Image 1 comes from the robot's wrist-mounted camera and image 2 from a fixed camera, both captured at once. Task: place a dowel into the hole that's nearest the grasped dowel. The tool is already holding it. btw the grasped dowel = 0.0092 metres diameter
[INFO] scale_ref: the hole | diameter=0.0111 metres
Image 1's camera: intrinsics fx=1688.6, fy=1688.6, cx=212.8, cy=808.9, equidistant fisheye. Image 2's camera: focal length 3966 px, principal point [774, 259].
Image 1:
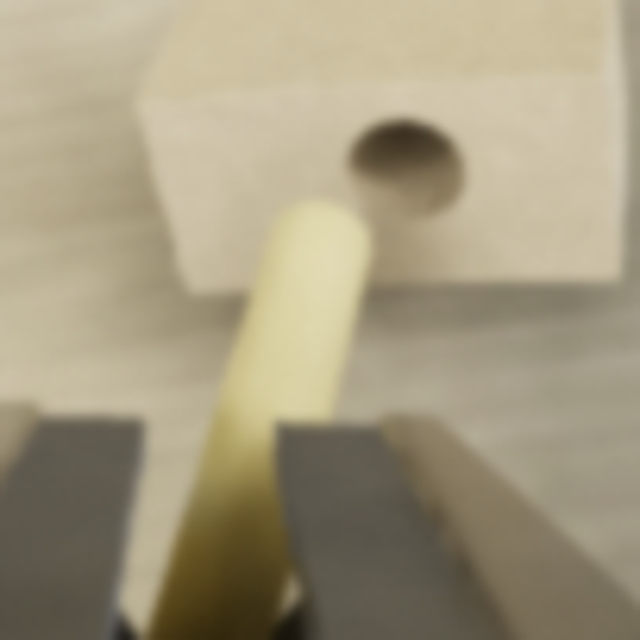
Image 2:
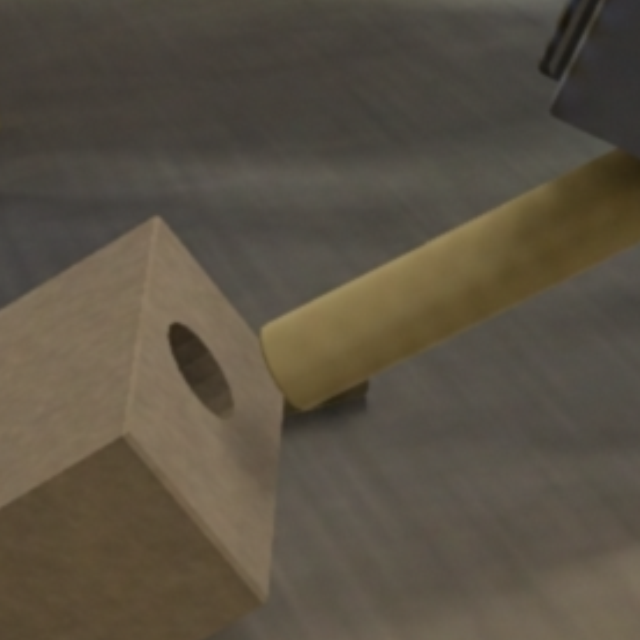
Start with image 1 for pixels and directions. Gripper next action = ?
Tilt the dowel's back end 4 degrees toward the camera, pivoting on its leading end. Move the dowel 6.0 mm right and 3.6 mm toward the camera. Then guide it straight in.
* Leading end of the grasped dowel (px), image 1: [322, 238]
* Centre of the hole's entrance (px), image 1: [406, 170]
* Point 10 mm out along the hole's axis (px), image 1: [393, 227]
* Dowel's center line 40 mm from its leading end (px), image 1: [232, 561]
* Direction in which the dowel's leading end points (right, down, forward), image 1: [0.21, -0.83, 0.52]
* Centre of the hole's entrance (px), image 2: [201, 370]
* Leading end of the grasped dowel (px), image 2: [282, 368]
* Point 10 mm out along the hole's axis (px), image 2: [283, 322]
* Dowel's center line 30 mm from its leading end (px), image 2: [547, 236]
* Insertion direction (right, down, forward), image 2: [-0.85, 0.49, 0.20]
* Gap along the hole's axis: 9.4 mm
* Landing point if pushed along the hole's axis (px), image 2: [204, 414]
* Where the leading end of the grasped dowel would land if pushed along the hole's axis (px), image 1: [337, 185]
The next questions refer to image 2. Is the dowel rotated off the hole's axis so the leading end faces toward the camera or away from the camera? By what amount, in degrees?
0 degrees
